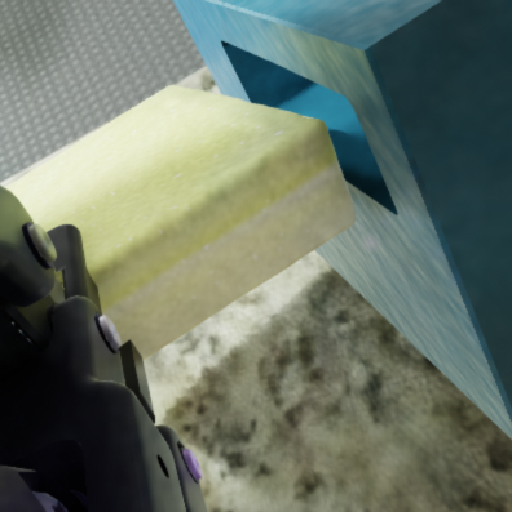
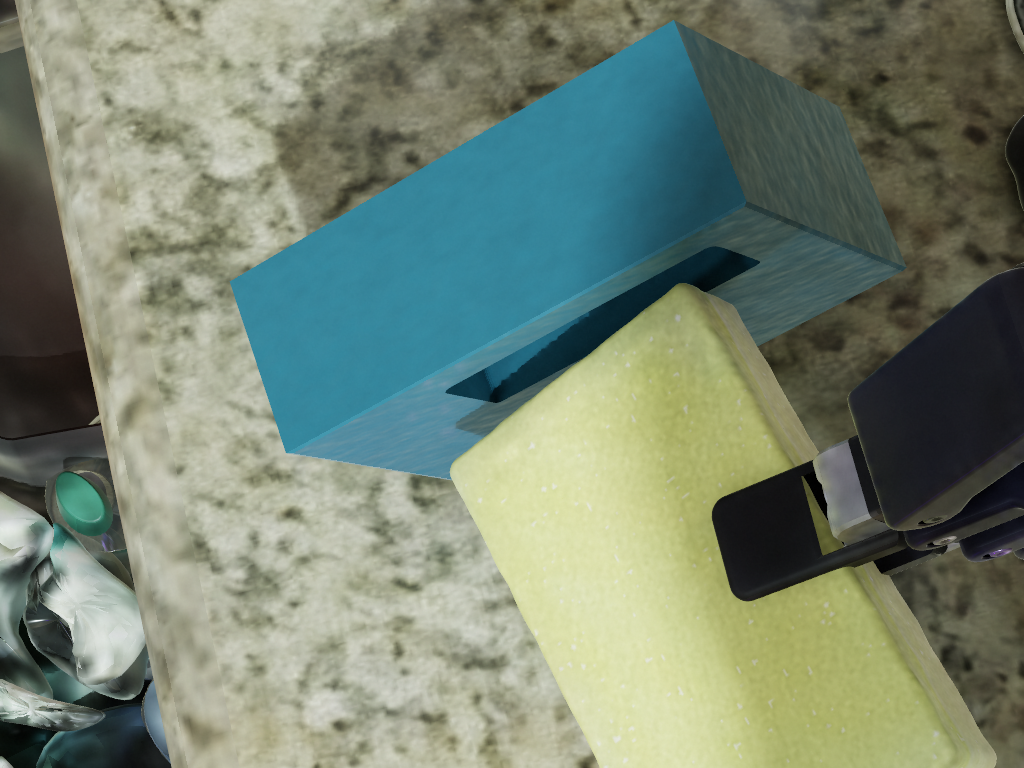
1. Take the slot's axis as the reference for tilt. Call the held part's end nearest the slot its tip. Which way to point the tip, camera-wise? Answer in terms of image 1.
Toward the camera.

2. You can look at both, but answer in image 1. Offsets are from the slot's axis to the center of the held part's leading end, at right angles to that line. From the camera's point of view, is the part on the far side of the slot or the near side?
The far side

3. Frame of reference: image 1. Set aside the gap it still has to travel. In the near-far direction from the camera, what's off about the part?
It's too far from the camera.
